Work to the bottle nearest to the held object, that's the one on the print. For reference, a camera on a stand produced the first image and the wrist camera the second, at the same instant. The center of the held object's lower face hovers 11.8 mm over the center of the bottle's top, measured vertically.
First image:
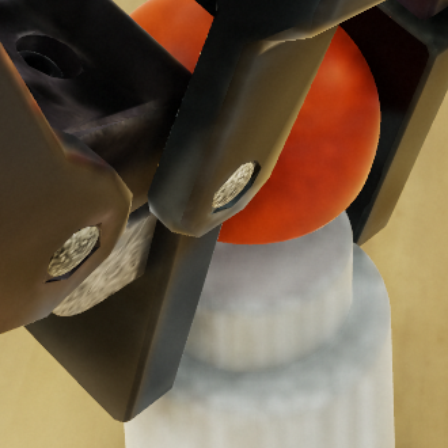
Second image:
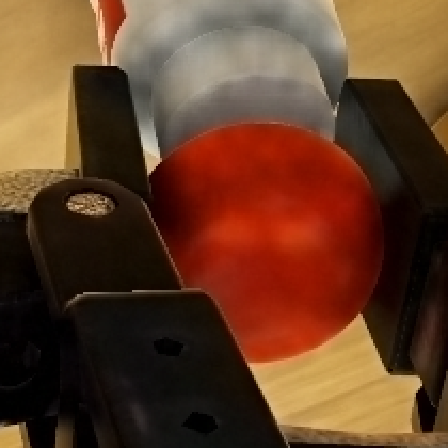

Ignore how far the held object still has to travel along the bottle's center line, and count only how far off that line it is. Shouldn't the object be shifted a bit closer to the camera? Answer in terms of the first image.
Yes

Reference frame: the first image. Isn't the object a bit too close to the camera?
No

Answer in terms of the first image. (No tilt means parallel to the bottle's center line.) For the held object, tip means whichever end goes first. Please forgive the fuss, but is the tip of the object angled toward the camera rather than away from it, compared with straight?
No

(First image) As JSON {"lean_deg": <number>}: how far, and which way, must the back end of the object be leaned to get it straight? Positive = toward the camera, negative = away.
{"lean_deg": -8}

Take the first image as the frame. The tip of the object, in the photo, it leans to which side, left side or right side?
left

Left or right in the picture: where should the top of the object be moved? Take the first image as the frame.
Left
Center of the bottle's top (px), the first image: (250, 232)
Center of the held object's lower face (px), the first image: (230, 129)
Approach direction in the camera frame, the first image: [0.01, 0.72, 0.69]
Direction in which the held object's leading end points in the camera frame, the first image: [-0.22, 0.61, 0.76]
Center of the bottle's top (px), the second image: (248, 144)
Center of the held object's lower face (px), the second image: (250, 232)
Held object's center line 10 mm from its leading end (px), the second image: (264, 276)
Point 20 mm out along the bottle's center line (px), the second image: (281, 261)
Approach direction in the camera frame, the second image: [-0.05, -0.67, 0.74]
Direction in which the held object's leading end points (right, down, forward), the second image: [0.01, -0.45, 0.89]
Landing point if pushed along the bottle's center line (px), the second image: (232, 166)
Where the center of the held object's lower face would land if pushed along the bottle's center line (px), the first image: (235, 209)

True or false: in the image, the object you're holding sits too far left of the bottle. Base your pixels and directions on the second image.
True

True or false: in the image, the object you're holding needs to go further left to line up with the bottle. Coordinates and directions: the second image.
False
